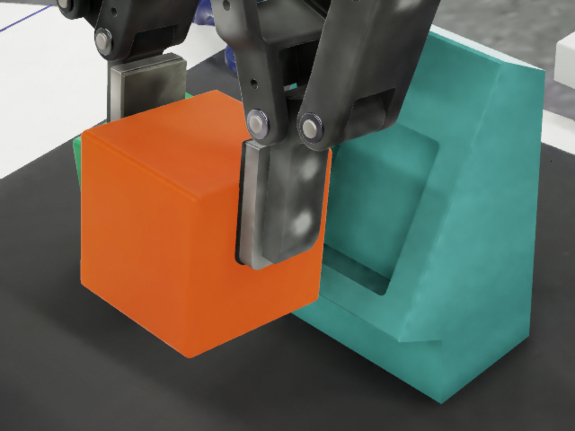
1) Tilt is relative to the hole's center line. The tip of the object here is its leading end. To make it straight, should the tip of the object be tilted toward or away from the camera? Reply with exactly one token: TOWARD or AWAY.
AWAY

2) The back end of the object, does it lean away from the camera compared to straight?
Yes

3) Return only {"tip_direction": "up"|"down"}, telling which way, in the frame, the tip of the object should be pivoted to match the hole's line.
{"tip_direction": "down"}

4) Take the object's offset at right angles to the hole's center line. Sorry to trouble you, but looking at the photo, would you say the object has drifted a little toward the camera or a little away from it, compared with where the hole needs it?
away

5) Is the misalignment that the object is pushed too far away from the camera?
Yes

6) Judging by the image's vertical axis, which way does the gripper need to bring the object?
Up
